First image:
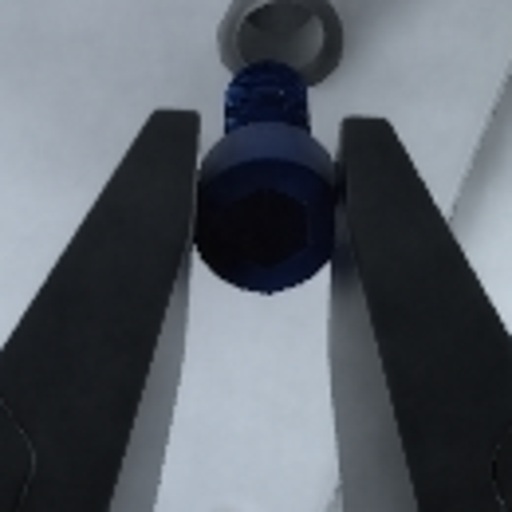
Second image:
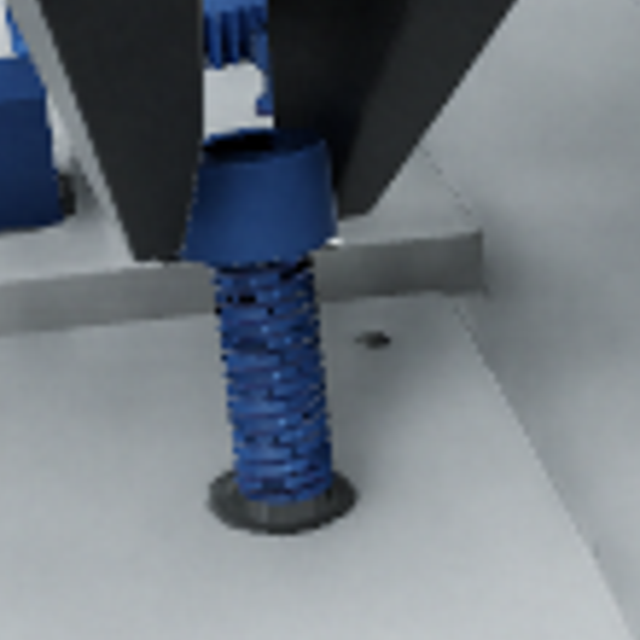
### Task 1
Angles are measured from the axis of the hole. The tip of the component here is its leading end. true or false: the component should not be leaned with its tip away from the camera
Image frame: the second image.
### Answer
false
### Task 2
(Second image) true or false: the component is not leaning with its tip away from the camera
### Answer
true
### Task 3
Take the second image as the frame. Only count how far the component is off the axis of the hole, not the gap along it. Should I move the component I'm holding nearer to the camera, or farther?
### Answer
I should move it farther.
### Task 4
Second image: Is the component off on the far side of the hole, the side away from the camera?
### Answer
No
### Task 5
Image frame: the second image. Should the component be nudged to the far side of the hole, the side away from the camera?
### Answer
Yes
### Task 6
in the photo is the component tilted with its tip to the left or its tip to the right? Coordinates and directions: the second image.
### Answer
right
